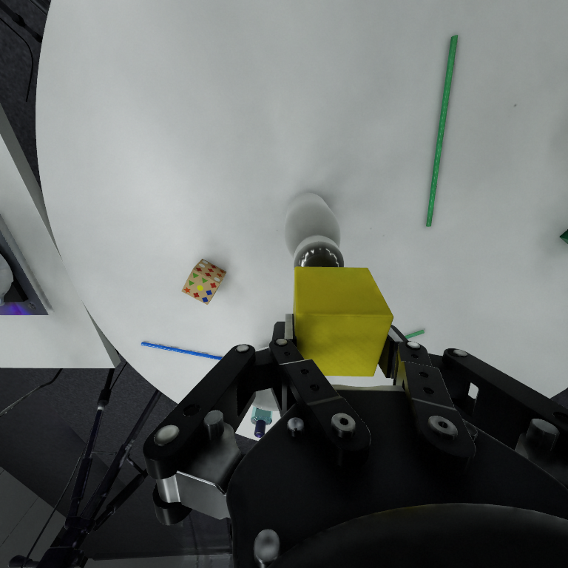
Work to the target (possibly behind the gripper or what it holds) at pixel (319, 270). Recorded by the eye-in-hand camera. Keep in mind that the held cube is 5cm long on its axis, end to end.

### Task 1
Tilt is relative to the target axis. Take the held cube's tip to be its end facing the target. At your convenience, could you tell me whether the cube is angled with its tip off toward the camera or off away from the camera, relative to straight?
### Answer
Toward
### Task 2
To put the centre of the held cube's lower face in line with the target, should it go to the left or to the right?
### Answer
left
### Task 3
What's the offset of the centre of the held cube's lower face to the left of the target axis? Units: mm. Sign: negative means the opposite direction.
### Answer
-2
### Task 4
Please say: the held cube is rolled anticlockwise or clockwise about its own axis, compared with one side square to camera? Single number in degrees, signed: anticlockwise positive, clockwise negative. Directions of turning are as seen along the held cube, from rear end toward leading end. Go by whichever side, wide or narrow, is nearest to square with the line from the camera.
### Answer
-15
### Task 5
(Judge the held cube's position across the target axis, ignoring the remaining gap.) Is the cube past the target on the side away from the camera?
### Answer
Yes
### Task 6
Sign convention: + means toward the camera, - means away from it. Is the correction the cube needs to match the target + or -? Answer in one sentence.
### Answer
The correction is +.
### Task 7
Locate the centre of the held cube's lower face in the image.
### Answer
[327, 295]
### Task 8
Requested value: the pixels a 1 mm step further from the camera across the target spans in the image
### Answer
1.1
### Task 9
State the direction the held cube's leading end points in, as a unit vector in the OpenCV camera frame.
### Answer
[0.02, -0.55, 0.83]
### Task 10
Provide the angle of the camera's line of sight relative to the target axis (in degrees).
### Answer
24
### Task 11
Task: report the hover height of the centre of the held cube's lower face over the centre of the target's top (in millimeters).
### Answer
31
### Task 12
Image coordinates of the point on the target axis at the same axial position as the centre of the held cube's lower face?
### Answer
[323, 287]
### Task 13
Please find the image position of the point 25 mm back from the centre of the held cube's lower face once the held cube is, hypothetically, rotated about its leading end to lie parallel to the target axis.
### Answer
[332, 314]
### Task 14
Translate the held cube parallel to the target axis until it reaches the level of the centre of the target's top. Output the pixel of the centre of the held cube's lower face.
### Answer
[323, 277]
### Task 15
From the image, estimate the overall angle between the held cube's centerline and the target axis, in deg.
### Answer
7
